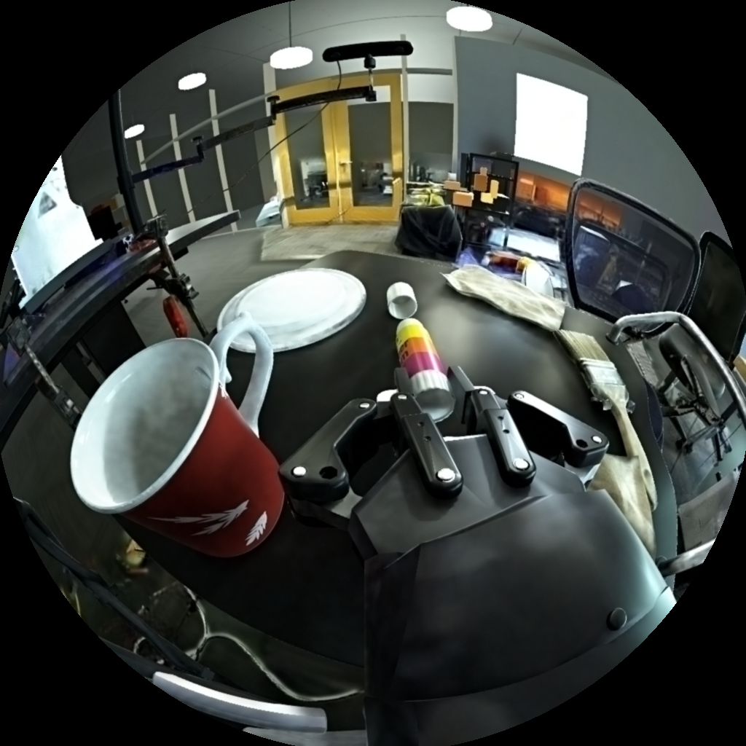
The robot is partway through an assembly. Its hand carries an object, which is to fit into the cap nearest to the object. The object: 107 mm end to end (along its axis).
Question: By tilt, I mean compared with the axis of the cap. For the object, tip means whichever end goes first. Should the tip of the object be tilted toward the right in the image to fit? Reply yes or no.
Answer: yes
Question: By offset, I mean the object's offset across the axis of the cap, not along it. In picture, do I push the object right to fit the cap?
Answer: No
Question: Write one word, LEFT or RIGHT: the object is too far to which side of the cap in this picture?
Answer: RIGHT
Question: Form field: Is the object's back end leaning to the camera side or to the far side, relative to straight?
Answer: The back end leans 10° to the camera side.
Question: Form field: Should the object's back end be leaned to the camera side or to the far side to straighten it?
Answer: The back end should be leaned 10° to the far side.
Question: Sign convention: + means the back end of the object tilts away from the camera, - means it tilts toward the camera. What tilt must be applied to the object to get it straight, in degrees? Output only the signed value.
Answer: +10
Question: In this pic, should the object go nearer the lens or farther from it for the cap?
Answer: Nearer
